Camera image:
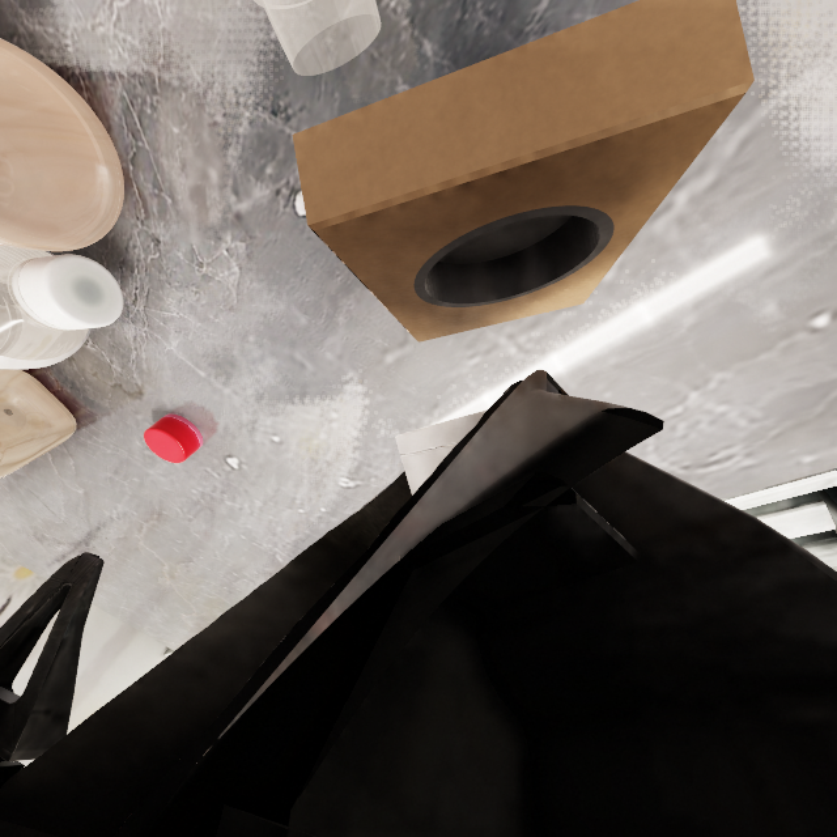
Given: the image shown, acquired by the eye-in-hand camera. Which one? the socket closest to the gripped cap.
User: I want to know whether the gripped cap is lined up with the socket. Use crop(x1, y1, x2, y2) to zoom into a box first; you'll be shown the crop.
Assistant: crop(230, 140, 690, 600)
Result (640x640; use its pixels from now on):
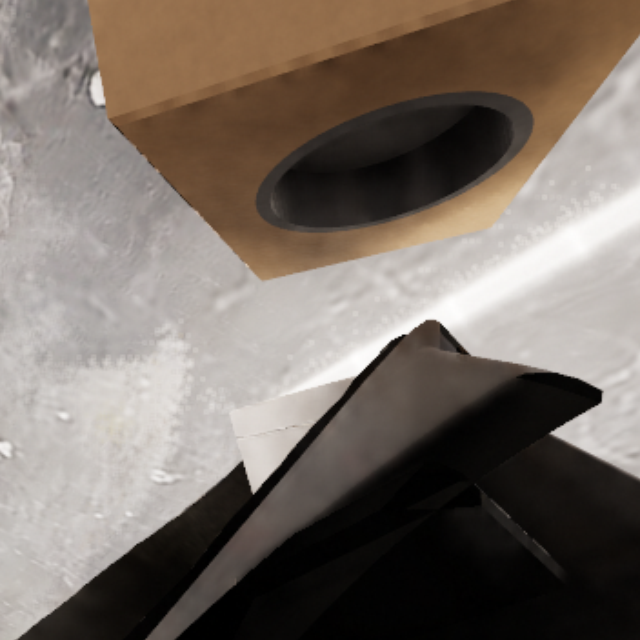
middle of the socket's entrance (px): (385, 179)
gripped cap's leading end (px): (320, 386)
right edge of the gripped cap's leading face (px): (416, 360)
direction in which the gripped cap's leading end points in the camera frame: [-0.26, -0.96, 0.05]
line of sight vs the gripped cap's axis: 89°

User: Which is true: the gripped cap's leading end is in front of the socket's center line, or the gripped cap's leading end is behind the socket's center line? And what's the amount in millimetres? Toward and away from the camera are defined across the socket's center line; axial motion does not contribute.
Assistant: behind, 7.6 mm

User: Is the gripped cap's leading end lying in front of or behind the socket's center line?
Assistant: behind

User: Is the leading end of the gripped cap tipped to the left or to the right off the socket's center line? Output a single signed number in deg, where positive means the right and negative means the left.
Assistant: -5
